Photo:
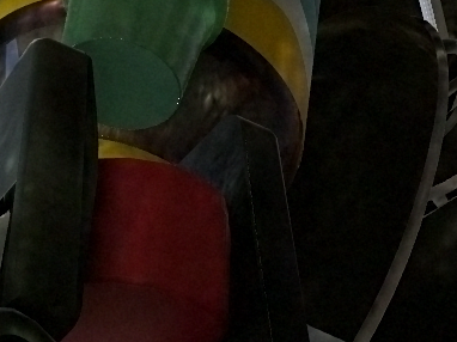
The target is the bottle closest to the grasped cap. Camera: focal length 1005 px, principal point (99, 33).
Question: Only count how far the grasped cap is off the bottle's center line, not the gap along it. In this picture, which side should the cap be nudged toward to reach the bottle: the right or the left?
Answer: It should be nudged toward the left.
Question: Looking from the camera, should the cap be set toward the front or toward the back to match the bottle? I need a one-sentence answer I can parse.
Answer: It should be set toward the back.
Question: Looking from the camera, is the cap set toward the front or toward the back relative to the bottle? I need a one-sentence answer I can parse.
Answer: It is set toward the front.
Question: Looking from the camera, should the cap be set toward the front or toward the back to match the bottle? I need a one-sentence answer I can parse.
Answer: It should be set toward the back.
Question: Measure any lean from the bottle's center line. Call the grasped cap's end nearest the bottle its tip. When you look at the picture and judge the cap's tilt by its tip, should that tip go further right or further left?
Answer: The tip should go further right.
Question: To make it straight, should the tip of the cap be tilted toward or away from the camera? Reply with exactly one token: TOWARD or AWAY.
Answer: AWAY
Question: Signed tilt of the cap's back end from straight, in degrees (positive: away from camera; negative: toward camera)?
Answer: +8°
